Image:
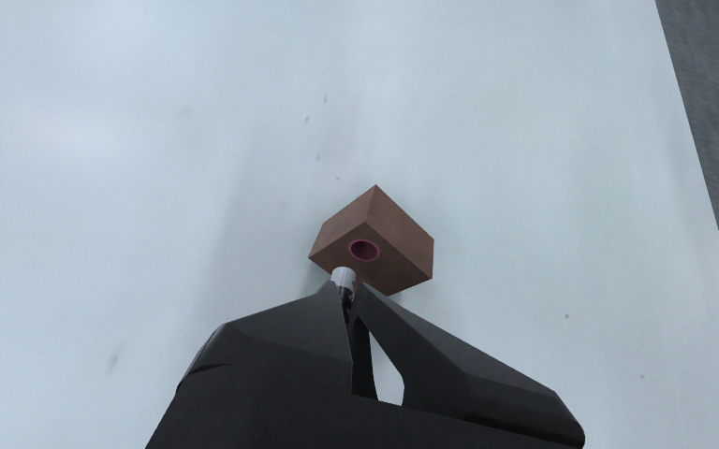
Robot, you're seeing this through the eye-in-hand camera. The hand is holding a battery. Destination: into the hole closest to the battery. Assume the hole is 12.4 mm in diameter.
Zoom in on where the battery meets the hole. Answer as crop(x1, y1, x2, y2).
crop(300, 210, 400, 310)
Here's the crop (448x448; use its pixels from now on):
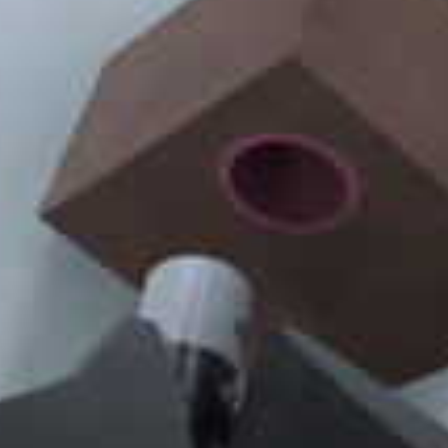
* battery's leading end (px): [201, 281]
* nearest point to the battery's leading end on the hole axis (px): [261, 283]
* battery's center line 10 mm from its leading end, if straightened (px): [174, 366]
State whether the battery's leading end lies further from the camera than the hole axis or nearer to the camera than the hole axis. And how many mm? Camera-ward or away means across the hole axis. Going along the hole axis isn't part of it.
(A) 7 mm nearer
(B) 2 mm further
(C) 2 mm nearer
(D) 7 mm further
B
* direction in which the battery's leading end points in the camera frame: [0.11, -0.69, 0.72]
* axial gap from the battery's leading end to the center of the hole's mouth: 13 mm
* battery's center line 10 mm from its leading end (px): [185, 368]
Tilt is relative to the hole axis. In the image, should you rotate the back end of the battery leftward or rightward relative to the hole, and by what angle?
Leftward, 6°
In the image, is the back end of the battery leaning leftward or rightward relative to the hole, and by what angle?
Rightward, 6°
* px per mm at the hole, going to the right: 9.8
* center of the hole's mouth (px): [288, 184]
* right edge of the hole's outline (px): [346, 201]
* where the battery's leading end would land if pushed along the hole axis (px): [232, 183]
